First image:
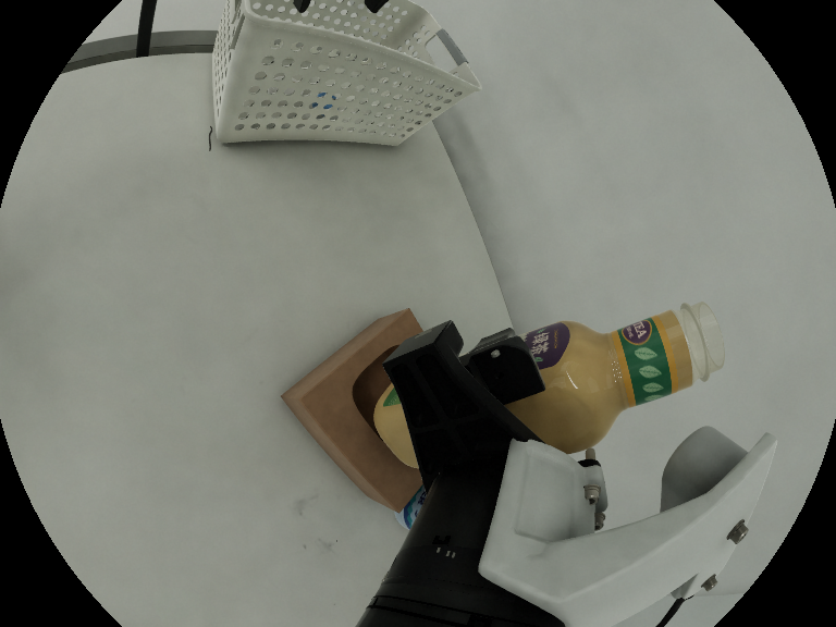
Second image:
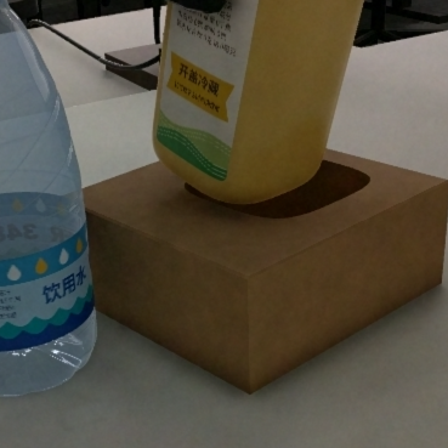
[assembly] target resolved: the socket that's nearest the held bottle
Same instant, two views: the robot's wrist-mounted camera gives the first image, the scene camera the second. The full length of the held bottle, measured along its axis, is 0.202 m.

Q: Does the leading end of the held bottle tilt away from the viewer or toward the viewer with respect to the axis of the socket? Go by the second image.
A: away

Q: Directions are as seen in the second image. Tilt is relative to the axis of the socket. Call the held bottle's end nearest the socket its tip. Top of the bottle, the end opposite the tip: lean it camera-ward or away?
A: Away

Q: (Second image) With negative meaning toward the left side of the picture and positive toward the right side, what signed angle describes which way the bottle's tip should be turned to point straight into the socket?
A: +10.8°

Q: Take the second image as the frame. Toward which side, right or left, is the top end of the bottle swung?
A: right

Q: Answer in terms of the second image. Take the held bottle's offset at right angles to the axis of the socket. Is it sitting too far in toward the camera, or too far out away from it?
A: Too far in toward the camera
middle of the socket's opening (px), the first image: [398, 395]
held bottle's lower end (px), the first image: [406, 419]
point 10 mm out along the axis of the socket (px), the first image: [406, 395]
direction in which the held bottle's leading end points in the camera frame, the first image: [-0.76, 0.33, 0.56]
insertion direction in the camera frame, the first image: [-0.65, 0.20, 0.74]
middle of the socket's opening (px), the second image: [275, 181]
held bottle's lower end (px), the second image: [233, 164]
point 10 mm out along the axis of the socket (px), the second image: [275, 159]
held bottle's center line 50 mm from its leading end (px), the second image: [254, 54]
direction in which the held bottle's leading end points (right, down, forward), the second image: [-0.09, 0.78, 0.62]
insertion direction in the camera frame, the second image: [0.08, 0.88, 0.46]
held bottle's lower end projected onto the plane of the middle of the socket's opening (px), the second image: [234, 185]
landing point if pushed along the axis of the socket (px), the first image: [399, 418]
